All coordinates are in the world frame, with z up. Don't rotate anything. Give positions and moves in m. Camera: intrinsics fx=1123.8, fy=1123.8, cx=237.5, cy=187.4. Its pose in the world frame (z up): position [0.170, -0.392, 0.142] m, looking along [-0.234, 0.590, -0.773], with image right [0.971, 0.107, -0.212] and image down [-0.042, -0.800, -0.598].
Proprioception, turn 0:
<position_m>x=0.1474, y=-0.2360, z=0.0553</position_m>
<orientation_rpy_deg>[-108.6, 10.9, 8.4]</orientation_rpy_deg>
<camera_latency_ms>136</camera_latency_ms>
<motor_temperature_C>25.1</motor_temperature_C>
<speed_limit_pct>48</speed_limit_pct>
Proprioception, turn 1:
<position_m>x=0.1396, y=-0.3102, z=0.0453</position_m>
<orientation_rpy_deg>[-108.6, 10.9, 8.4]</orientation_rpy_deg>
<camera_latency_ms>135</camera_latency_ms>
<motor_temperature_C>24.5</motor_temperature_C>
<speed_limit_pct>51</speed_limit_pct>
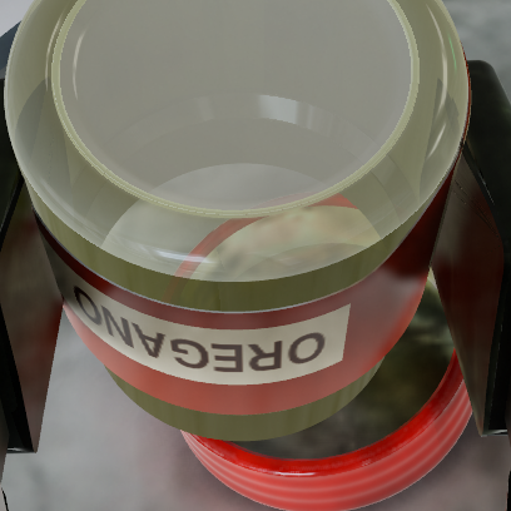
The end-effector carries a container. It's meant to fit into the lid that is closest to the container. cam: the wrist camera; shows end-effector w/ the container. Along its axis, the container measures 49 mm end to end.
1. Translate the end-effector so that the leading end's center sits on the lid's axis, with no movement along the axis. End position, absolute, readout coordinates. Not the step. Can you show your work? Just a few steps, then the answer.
Now at x=0.1396, y=-0.3102, z=0.0453
Move by x=0.0075, y=0.0004, z=0.0000
x: 0.1396 + 0.0075 = 0.1471
y: -0.3102 + 0.0004 = -0.3098
z: 0.0453 + 0.0000 = 0.0453
So: x=0.1471, y=-0.3098, z=0.0453

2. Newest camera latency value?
135 ms
